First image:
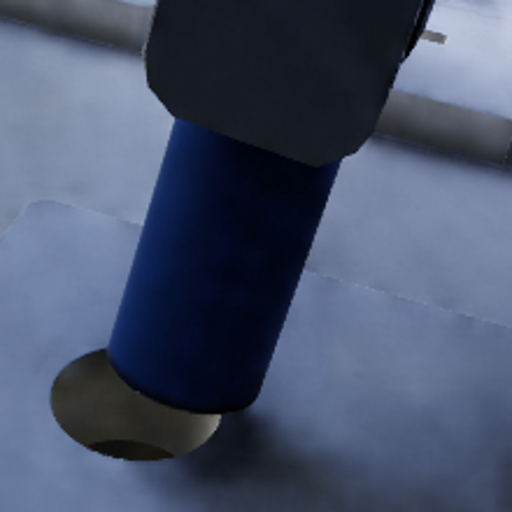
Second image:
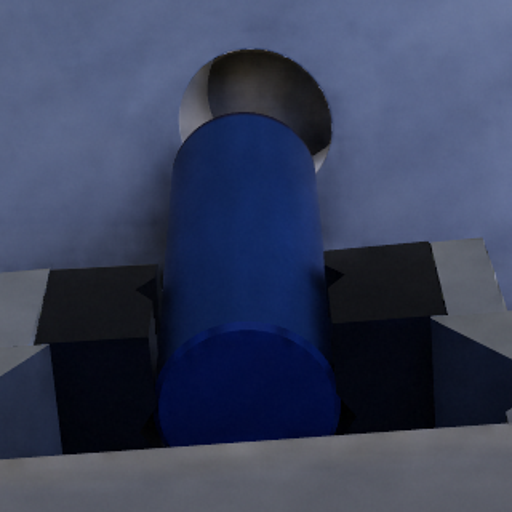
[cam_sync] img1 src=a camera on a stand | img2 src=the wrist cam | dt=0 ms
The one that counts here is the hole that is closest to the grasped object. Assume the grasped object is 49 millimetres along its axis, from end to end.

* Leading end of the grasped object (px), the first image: (182, 372)
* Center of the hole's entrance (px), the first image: (136, 400)
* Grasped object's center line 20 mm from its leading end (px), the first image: (241, 191)
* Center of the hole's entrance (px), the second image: (254, 125)
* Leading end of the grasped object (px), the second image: (243, 177)
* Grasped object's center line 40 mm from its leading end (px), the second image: (246, 355)
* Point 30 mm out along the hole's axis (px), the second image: (191, 211)
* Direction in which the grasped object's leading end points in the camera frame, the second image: [-0.03, -0.32, 0.95]
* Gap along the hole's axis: 5.5 mm
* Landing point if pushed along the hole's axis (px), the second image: (254, 162)
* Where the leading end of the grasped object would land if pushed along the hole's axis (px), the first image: (176, 414)

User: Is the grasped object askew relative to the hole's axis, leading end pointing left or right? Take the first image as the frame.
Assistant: Left

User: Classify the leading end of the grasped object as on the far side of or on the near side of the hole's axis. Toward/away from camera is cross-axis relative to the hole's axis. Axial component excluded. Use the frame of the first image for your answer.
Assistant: Near side

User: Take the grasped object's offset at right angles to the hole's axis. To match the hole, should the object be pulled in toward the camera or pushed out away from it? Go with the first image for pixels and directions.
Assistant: Pushed out

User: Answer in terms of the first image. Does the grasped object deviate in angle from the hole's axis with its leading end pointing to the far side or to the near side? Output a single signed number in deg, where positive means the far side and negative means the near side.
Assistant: -10

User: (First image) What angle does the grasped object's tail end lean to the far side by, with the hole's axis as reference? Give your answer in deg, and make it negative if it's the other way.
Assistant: 10
